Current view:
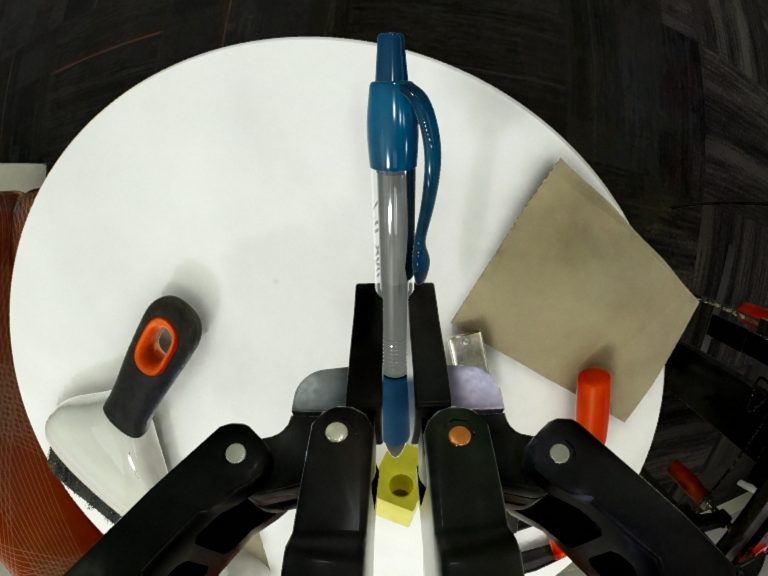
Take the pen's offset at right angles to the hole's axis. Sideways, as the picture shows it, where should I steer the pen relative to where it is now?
Further right
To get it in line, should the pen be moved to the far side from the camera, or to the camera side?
To the camera side, 3.7 mm.
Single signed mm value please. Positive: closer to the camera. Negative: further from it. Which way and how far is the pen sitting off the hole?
-3.7
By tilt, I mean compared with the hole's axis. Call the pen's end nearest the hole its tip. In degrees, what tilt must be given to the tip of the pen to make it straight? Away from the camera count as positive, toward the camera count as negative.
+7°
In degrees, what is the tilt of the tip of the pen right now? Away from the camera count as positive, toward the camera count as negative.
-7°
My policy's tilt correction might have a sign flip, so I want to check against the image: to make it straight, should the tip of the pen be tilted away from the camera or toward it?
The tip should be tilted away from the camera.
